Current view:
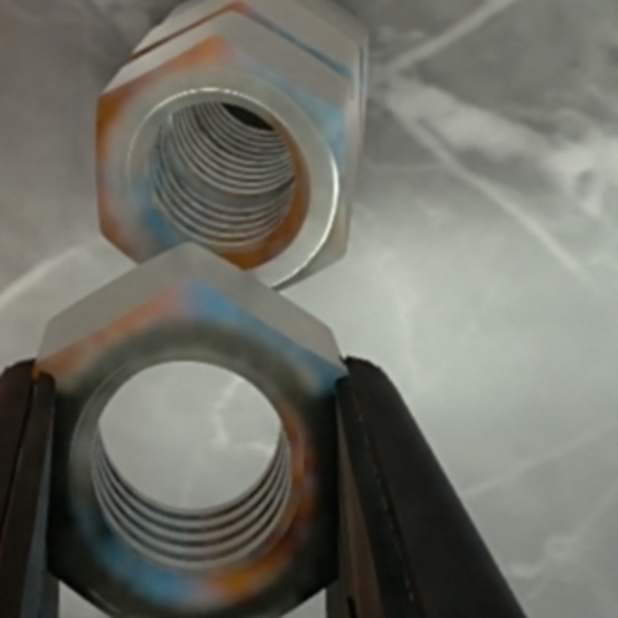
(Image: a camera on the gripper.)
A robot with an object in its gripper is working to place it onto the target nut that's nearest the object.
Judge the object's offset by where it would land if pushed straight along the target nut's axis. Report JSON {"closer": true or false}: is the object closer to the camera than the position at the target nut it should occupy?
{"closer": false}
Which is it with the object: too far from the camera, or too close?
Too far from the camera, 11.4 mm.
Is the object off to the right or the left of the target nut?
It's off to the right.
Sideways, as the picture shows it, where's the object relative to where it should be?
Too far right
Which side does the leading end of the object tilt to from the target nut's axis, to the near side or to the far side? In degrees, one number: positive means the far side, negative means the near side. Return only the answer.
+14.0
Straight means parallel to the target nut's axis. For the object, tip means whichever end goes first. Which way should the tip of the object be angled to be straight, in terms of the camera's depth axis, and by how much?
Toward the camera, 14.0°
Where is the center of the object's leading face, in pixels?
(188, 405)
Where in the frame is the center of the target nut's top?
(213, 182)
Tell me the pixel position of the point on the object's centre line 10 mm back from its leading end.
(190, 459)
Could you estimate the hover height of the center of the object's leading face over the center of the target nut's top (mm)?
15.3
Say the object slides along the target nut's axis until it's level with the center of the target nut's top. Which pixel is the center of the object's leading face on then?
(220, 312)
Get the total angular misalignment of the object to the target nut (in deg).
15.9
